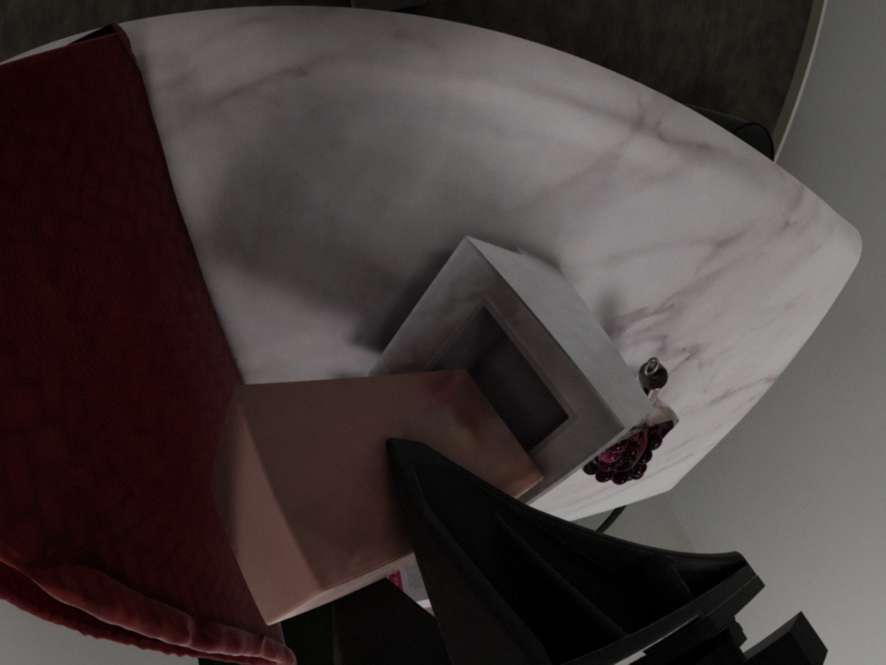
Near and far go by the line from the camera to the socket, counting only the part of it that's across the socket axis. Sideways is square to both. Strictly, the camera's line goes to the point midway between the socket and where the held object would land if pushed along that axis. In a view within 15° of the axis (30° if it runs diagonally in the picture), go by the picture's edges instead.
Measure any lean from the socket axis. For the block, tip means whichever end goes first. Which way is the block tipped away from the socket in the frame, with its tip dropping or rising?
rising
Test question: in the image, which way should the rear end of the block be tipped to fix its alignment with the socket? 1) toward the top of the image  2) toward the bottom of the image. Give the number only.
1
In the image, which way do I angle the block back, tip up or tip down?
Tip down
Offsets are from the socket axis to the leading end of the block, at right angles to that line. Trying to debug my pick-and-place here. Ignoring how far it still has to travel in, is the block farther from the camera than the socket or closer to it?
Farther
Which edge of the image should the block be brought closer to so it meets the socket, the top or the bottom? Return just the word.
top
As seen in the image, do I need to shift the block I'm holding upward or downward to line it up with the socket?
upward
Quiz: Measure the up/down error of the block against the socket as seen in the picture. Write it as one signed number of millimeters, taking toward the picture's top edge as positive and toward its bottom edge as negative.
-21.2 mm
